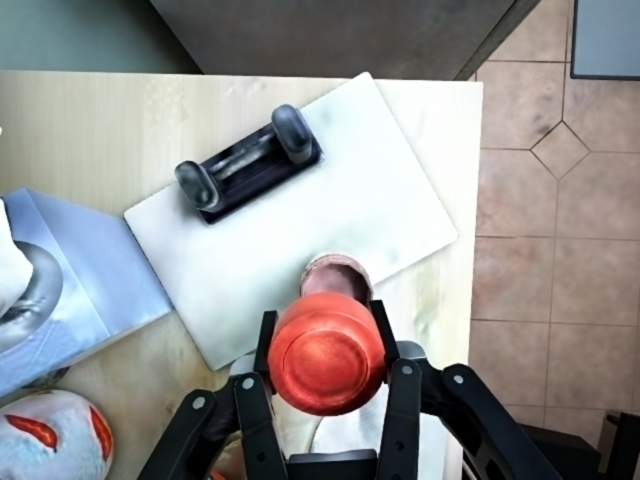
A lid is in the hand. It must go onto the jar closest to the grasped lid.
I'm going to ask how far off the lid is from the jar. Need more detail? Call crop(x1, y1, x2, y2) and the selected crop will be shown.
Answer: crop(200, 230, 420, 450)
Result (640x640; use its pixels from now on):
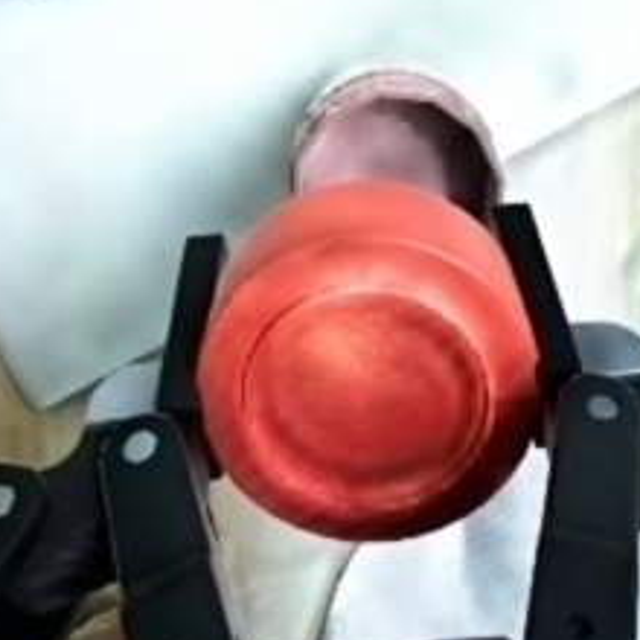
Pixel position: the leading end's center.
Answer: (368, 327)
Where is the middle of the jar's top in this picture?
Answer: (397, 198)
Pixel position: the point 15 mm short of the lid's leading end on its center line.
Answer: (368, 378)
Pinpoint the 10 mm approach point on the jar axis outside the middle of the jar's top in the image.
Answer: (399, 209)
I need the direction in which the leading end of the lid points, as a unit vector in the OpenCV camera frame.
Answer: [0.02, -0.19, 0.98]
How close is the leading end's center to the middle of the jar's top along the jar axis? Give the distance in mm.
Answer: Can't tell exactly when looking along the axis: about 34 to 54 mm. A side view would help.
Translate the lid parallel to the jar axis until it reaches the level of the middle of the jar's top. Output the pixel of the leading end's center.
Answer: (368, 258)
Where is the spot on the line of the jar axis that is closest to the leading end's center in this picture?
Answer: (405, 250)
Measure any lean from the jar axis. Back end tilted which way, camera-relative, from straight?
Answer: Away from the camera.
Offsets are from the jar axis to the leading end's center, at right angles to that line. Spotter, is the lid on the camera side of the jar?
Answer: No
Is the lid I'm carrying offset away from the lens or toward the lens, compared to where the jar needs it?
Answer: It's offset away from the lens.
